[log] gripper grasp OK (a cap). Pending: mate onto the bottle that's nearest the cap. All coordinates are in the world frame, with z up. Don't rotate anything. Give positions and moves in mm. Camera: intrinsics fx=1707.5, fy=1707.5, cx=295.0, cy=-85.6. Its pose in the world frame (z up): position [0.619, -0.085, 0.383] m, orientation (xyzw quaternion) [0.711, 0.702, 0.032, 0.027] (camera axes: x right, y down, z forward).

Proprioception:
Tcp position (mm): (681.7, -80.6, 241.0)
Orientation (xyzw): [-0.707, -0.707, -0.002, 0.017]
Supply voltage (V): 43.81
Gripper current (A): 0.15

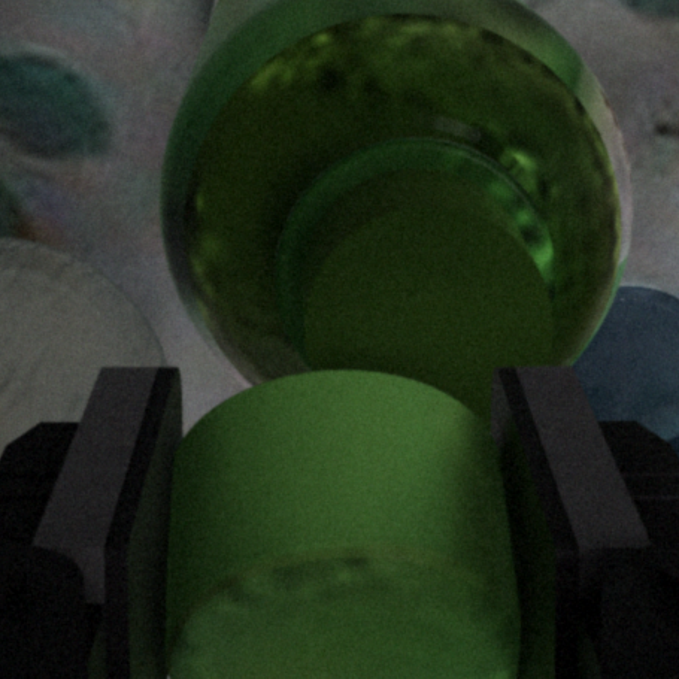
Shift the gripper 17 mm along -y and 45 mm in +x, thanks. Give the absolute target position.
(726.7, -97.6, 241.0)
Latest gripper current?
0.15 A
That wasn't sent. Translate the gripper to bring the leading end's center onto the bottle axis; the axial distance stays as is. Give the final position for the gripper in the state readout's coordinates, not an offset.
(677.9, -69.9, 241.0)
